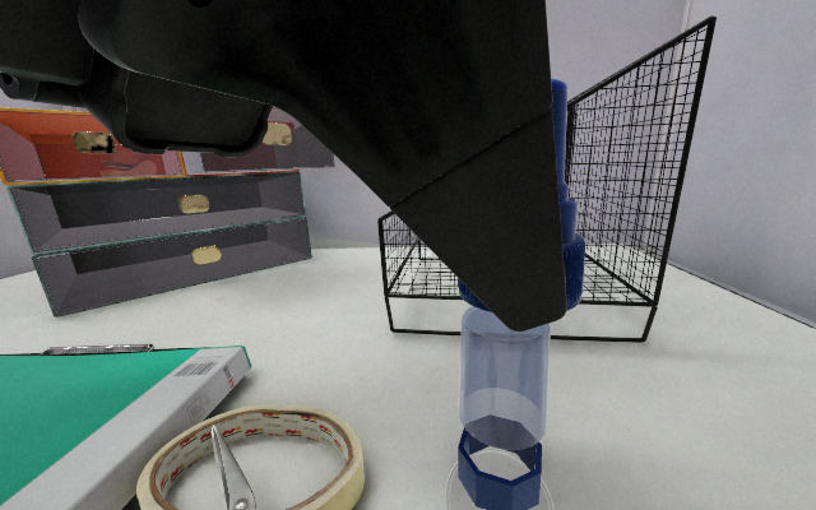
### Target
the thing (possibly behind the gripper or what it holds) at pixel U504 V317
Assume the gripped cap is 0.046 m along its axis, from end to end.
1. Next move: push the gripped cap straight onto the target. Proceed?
Not yet. Shift the gripped cap 2.5 mm to the left and 3.0 mm toward the viewer. Then guide it straight on.
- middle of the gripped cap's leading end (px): (516, 291)
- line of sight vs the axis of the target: 64°
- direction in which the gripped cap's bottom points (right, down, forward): [0.07, 0.96, 0.26]
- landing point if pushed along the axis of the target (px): (515, 313)
